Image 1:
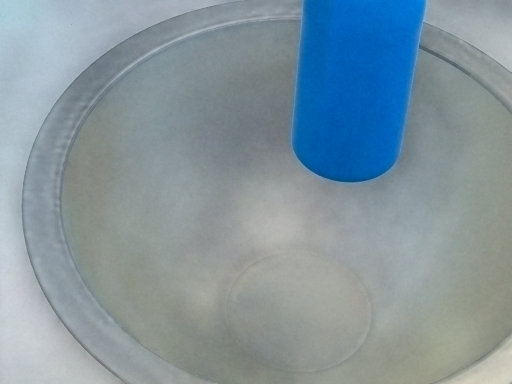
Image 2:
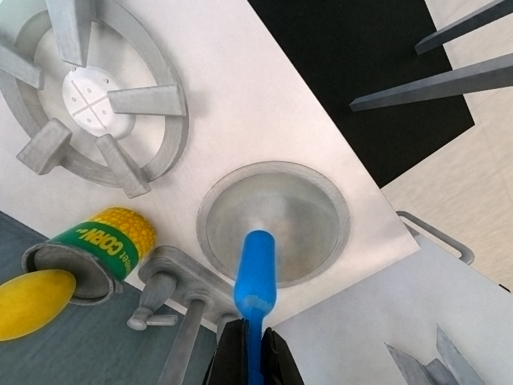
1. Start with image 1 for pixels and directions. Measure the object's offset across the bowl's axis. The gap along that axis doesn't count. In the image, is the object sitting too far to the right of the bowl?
Yes
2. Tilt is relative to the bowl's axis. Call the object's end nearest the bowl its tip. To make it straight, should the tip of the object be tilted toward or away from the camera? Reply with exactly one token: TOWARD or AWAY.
AWAY
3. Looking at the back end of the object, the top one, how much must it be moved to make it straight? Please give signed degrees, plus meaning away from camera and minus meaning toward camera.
-5°
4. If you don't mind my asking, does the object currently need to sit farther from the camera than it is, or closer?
closer
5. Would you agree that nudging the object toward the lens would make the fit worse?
No
